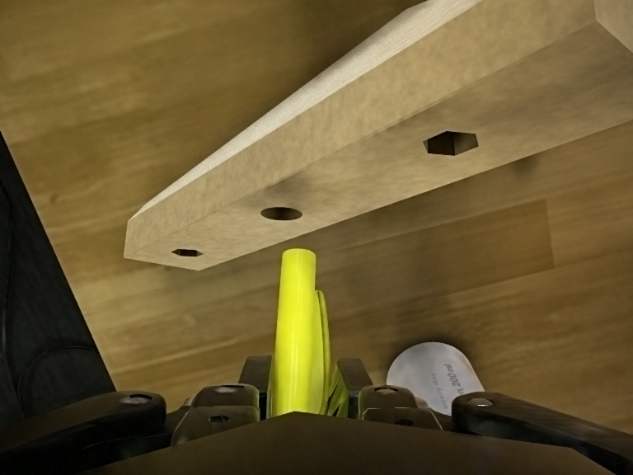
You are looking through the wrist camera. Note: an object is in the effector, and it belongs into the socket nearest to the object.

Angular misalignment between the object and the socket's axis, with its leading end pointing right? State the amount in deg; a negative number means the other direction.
1

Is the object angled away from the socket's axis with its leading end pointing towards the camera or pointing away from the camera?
away

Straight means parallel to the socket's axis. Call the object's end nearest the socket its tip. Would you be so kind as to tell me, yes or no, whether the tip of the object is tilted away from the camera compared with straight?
Yes

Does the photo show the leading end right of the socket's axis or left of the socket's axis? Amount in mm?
right, 6.2 mm

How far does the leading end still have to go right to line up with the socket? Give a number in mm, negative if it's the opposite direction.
-6.2

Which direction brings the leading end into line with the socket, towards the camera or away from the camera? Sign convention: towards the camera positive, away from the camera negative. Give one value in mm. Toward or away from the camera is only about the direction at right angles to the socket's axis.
-4.3

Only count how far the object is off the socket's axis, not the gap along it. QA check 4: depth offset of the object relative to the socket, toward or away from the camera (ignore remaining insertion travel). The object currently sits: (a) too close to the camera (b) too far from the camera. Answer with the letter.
a

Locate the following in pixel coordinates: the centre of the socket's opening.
(281, 214)

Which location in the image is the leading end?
(299, 255)

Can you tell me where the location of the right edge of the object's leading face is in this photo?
(315, 255)

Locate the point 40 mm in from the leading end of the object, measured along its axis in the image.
(293, 382)

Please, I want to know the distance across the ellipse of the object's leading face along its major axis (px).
33 px

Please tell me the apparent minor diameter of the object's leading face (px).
14 px

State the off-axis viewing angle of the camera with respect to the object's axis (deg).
66°

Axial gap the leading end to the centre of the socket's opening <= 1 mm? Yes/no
no

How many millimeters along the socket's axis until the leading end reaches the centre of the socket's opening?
15.0 mm

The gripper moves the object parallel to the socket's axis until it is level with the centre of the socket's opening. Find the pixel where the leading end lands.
(300, 210)

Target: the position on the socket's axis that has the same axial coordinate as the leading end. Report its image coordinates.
(279, 257)
